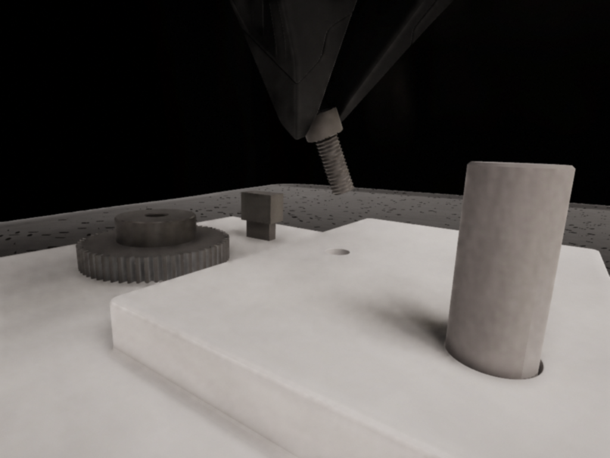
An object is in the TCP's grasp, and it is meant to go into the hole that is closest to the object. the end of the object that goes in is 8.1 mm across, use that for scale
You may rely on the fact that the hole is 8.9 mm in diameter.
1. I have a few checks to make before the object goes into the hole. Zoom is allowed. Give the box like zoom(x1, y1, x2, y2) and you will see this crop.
zoom(250, 120, 460, 330)
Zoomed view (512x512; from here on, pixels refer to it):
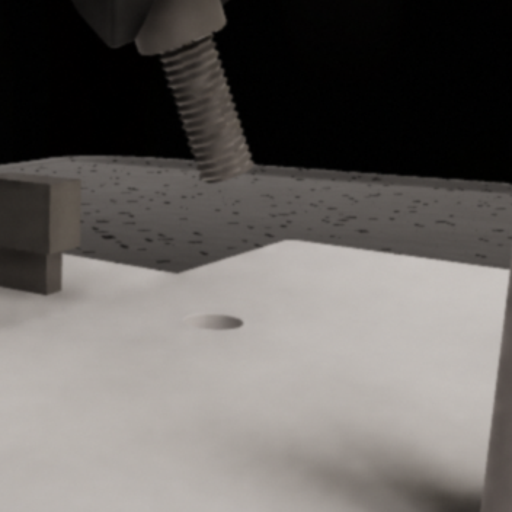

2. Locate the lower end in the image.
[227, 172]

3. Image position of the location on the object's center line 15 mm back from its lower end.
[195, 75]

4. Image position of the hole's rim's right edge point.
[242, 322]

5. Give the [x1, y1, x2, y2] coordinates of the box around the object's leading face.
[200, 161, 253, 183]

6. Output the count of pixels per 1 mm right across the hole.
6.5

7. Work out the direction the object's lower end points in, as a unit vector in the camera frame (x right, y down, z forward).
[0.34, 0.88, 0.33]

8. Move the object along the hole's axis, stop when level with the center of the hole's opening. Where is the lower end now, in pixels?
[219, 323]

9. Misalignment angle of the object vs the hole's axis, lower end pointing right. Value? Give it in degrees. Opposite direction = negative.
+20

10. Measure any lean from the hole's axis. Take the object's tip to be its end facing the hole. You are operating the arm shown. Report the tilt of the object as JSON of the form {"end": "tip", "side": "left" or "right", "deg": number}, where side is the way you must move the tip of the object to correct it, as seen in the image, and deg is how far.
{"end": "tip", "side": "left", "deg": 20}

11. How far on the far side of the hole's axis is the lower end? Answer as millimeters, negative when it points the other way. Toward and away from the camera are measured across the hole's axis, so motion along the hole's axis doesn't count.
-1

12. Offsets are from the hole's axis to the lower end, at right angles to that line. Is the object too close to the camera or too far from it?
Too close

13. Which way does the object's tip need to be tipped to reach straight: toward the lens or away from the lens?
Toward the lens, by 10°.
